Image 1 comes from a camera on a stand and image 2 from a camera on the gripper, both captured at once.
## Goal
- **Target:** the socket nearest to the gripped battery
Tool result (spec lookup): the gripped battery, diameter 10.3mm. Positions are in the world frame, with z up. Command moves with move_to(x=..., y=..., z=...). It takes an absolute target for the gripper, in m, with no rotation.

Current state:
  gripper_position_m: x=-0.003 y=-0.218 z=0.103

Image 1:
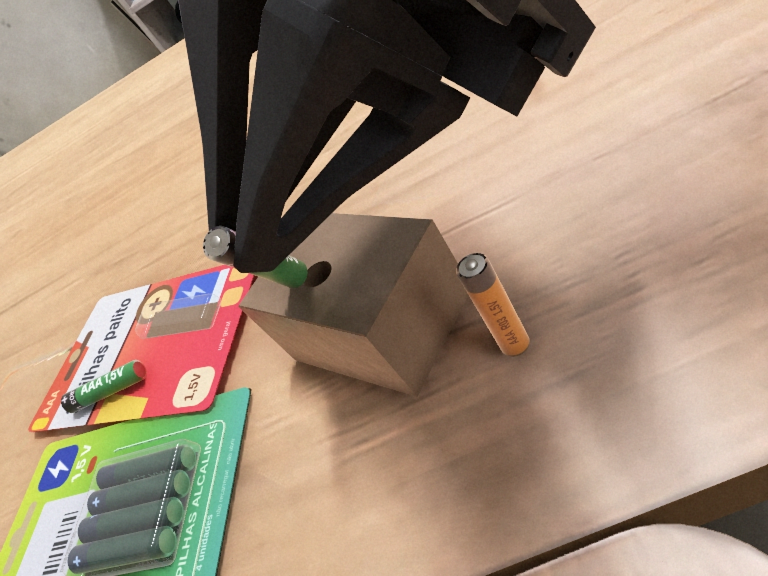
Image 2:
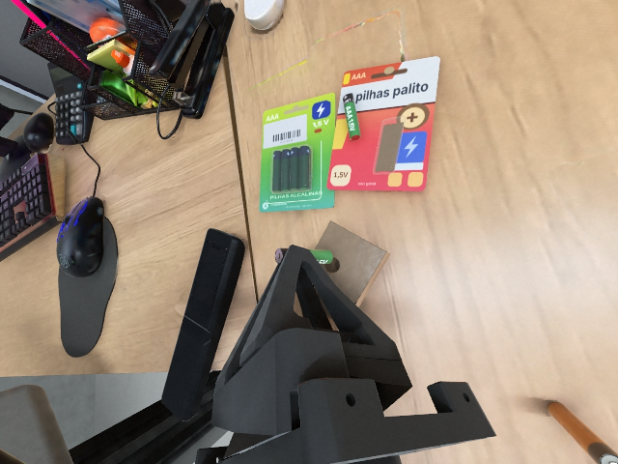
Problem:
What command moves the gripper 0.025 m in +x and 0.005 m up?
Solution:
move_to(x=0.022, y=-0.218, z=0.108)
